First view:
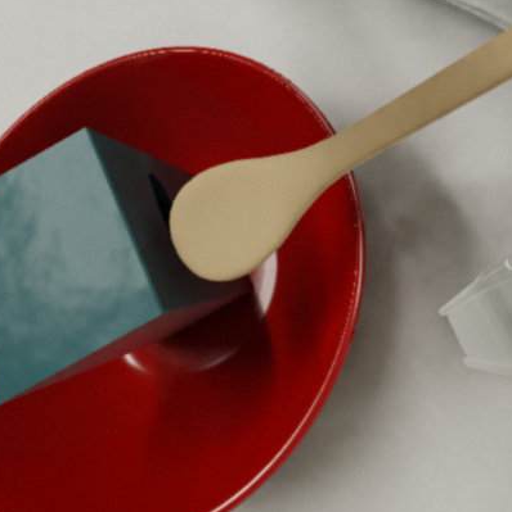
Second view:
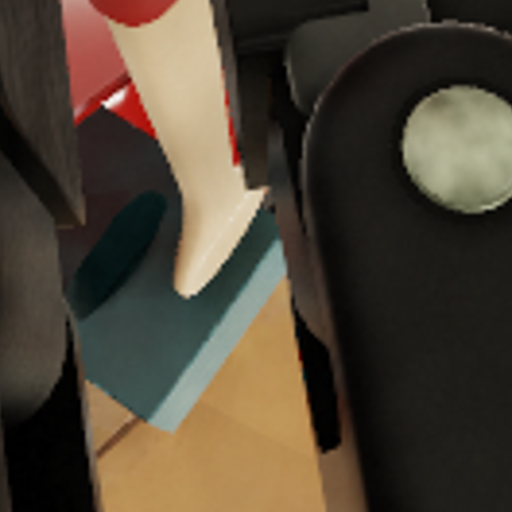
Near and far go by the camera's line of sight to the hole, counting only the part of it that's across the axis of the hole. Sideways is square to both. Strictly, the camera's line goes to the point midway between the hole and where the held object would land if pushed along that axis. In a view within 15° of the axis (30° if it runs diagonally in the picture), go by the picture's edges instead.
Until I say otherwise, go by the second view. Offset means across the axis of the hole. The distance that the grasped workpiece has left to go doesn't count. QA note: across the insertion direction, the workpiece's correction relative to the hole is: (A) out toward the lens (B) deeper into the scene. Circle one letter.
B
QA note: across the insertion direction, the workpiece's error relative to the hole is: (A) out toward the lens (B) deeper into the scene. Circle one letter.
A
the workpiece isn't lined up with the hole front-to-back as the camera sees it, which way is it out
forward, toward the camera
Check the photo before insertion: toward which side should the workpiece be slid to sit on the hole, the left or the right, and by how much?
The left, 22.0 mm
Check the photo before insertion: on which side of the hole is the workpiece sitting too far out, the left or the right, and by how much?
The right, 22.0 mm
